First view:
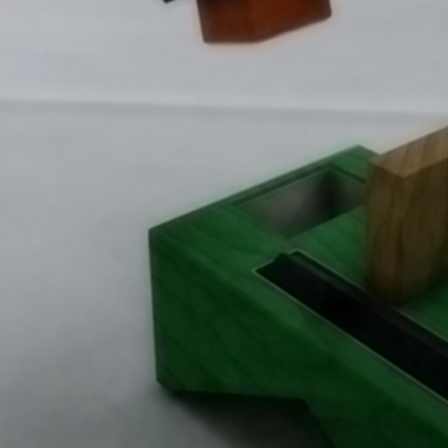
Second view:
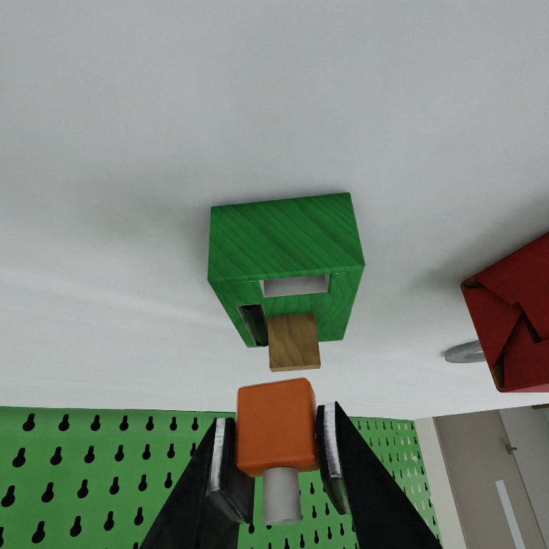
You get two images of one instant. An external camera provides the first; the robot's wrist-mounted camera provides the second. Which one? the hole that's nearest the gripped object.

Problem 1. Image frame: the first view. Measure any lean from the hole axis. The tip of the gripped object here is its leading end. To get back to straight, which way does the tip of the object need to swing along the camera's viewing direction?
Away from the camera
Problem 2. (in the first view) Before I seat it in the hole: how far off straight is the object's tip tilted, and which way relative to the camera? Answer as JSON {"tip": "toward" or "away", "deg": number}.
{"tip": "toward", "deg": 11}
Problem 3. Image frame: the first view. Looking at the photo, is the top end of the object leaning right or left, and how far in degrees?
Left, 9°
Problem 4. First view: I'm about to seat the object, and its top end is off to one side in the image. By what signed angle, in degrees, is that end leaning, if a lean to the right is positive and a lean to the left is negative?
-9°
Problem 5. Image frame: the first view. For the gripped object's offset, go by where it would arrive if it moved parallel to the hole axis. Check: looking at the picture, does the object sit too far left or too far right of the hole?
Too far left
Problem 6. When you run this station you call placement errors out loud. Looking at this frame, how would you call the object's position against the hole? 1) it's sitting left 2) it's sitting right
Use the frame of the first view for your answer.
1
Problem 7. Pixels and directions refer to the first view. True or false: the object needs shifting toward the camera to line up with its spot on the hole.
False
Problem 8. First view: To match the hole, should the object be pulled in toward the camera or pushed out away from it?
Pushed out
